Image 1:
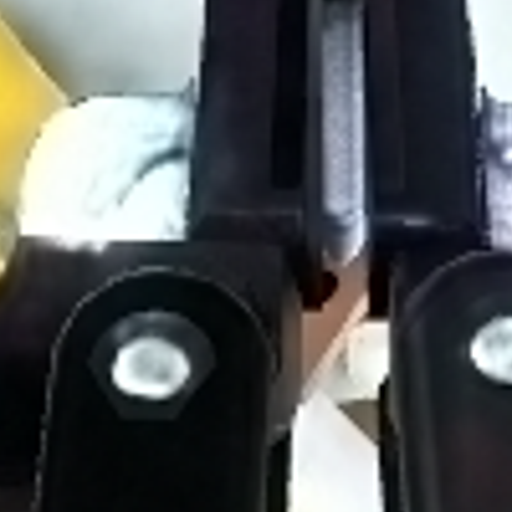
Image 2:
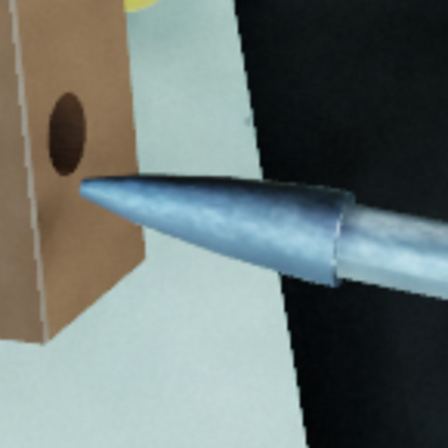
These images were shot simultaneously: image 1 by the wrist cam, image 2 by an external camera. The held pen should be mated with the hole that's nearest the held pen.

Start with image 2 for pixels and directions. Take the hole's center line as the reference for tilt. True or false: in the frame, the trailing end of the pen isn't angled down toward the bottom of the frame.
False
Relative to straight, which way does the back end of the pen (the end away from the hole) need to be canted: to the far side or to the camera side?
Camera side
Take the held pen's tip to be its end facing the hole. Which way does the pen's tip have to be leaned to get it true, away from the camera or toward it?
Away
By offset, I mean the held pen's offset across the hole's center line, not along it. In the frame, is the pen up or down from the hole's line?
It's down from the line in the frame.
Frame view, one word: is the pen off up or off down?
down
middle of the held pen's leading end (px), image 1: (342, 259)
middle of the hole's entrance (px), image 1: (312, 279)
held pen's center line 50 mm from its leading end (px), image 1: (340, 127)
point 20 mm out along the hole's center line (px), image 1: (307, 260)
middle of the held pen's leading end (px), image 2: (82, 187)
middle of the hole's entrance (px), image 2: (67, 134)
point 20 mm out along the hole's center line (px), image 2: (234, 147)
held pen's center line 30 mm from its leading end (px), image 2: (349, 240)
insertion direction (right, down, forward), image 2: [-0.90, -0.06, 0.44]
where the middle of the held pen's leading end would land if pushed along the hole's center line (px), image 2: (60, 185)
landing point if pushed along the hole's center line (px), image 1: (342, 262)
